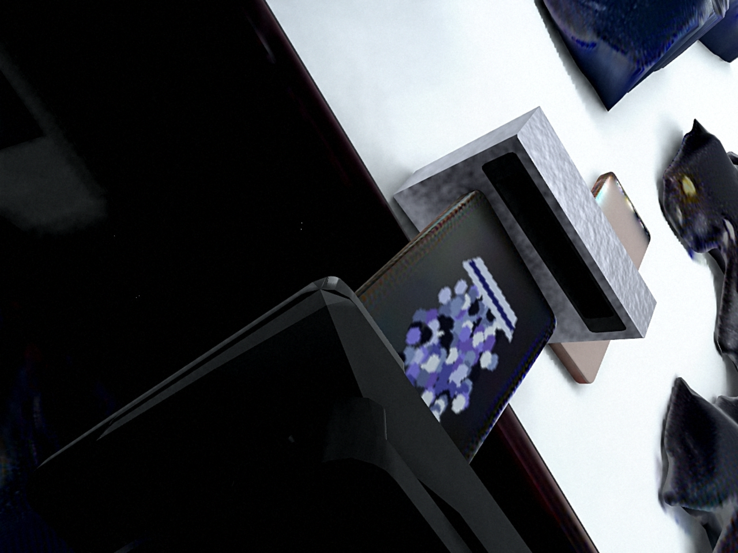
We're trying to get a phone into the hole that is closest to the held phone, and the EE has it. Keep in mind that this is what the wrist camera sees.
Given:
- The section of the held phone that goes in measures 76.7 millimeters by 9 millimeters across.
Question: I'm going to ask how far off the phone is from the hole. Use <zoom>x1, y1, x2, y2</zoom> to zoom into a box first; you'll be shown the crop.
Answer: <zoom>368, 160, 738, 530</zoom>
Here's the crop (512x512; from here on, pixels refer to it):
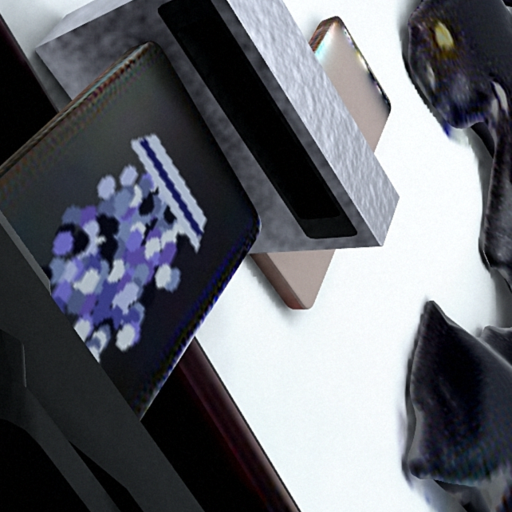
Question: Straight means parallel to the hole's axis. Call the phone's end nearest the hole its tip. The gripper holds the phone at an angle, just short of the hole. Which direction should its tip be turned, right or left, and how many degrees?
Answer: Left, 5 degrees
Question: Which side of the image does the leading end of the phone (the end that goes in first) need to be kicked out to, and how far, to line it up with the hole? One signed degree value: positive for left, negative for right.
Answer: 5°
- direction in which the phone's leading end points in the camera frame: [0.62, -0.56, 0.56]
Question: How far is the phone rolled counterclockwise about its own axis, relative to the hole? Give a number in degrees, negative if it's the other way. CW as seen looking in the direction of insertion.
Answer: 1
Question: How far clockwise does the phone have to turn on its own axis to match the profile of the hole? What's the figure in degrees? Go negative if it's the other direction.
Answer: 1
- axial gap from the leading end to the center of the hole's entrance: 6.9 mm
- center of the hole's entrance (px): (260, 125)
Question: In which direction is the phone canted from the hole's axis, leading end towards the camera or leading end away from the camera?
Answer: away
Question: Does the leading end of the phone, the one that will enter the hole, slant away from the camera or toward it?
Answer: away
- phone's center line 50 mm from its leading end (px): (125, 227)
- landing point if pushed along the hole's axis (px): (210, 122)
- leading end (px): (202, 135)
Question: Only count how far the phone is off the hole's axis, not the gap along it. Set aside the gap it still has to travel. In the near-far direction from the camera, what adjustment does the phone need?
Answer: Move it nearer the camera.
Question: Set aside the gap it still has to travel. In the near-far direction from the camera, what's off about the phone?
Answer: It's too far from the camera.
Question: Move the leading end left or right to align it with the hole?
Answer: right
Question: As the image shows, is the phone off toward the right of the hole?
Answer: No
